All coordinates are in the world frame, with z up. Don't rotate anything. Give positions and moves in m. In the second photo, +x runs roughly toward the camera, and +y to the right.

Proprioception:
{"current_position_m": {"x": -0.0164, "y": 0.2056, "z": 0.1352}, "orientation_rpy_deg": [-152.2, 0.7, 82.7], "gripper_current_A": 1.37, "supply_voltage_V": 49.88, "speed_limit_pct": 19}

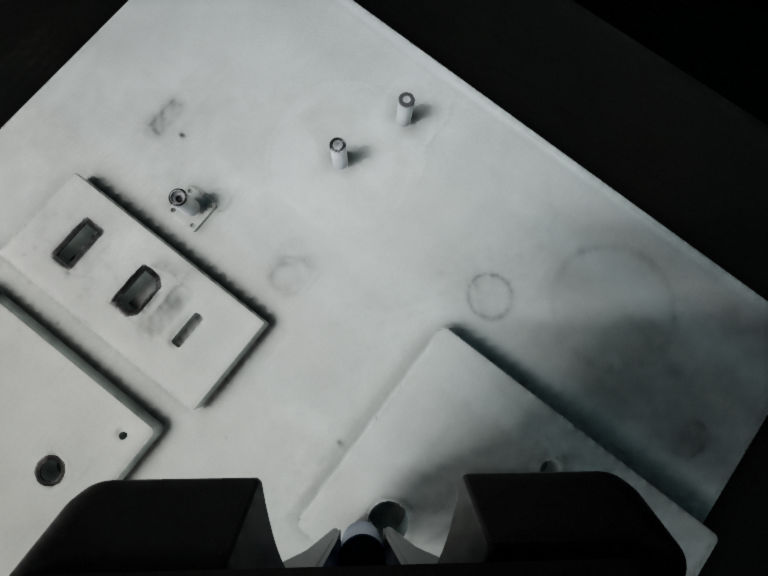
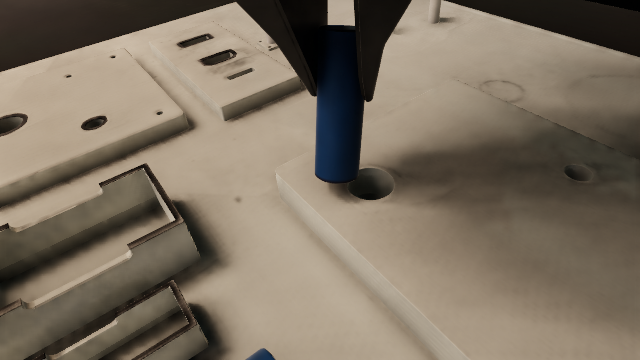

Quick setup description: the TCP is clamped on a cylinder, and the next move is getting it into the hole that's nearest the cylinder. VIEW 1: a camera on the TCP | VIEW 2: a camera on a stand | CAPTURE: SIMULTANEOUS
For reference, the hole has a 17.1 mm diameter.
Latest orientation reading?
[-152.2, 0.7, 82.7]
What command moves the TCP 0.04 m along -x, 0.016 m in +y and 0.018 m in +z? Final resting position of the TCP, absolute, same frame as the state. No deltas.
{"x": -0.0564, "y": 0.2216, "z": 0.1532}
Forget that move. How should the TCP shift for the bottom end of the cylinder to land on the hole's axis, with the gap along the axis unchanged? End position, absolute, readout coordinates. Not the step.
{"x": -0.0197, "y": 0.2174, "z": 0.1352}
